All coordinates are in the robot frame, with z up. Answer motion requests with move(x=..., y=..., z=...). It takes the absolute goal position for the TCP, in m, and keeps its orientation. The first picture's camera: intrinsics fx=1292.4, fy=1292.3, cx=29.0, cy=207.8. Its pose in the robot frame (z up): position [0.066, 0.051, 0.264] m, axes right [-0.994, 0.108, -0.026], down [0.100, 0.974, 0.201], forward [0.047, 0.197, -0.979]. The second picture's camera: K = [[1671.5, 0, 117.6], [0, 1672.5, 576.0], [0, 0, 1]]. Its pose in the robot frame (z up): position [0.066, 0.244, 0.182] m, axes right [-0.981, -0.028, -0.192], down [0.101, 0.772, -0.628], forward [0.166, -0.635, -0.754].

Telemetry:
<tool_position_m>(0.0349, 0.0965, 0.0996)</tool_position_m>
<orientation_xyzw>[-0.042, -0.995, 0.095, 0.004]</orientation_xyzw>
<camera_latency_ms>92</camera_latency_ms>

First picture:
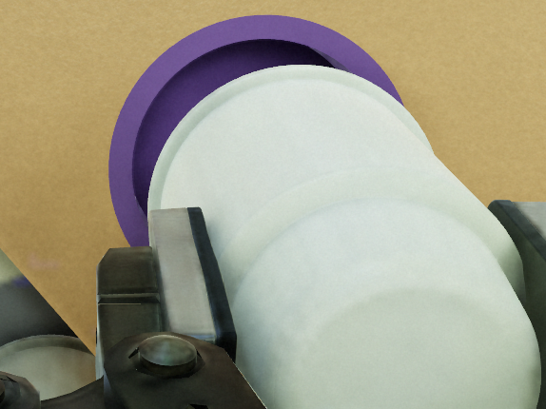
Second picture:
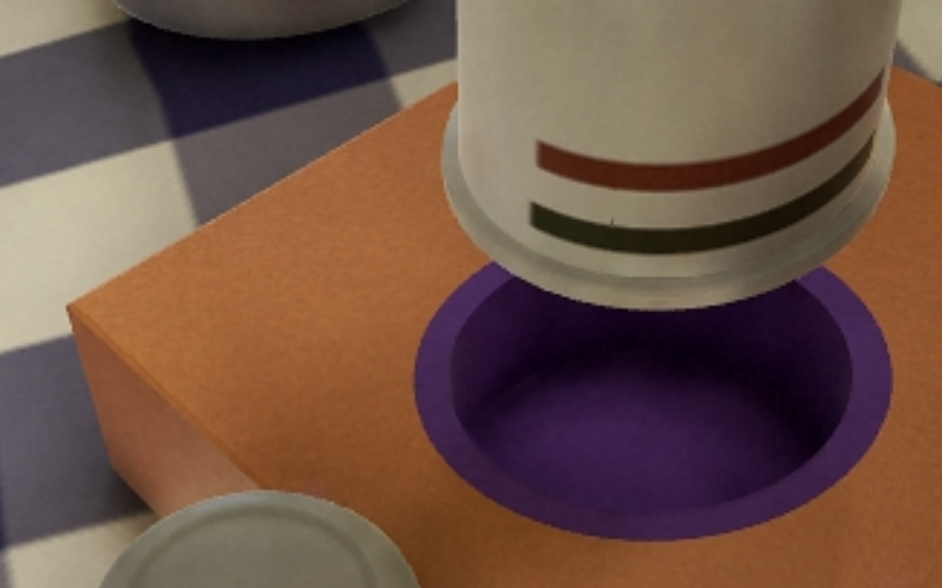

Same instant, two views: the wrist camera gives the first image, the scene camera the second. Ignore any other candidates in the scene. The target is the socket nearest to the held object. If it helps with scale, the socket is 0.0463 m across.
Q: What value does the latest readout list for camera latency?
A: 92 ms
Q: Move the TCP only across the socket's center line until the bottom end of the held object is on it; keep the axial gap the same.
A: move(x=0.0350, y=0.0959, z=0.0996)
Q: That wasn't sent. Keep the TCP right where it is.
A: move(x=0.0349, y=0.0965, z=0.0996)
